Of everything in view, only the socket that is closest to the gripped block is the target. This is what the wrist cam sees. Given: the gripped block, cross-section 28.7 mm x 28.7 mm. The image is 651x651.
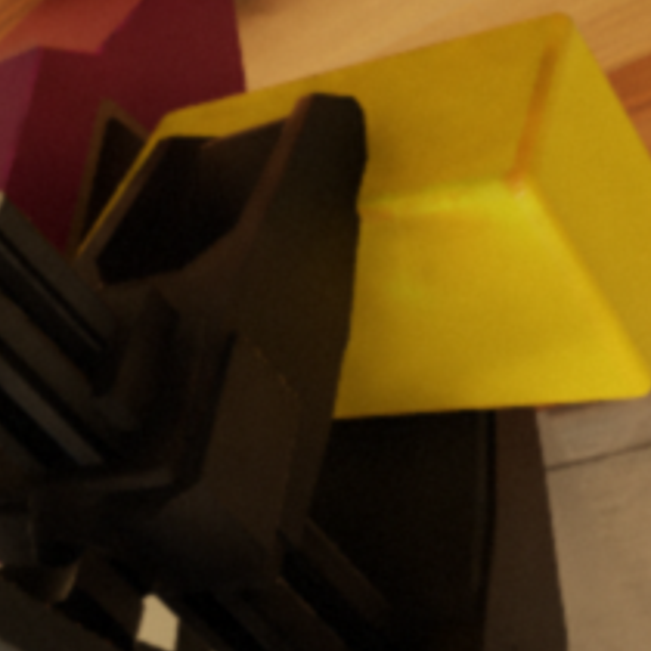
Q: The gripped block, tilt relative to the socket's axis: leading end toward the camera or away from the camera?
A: away
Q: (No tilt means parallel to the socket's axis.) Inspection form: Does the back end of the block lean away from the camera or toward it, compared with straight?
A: The back end leans 3° toward the camera.
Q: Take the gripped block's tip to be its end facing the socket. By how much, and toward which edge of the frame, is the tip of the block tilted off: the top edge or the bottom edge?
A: 4° toward the top edge
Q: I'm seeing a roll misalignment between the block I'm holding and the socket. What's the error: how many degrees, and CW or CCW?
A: 18° CW
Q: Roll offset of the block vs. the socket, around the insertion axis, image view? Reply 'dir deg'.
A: cw 18
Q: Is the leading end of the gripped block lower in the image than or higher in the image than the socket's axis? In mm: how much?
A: 0 mm
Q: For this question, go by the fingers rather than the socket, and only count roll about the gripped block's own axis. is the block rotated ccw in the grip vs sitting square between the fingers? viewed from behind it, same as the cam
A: no
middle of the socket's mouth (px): (161,269)
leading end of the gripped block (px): (174,264)
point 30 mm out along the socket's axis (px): (352,217)
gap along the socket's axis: 2 mm
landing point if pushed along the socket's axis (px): (161,268)
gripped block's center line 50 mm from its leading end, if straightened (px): (520,170)
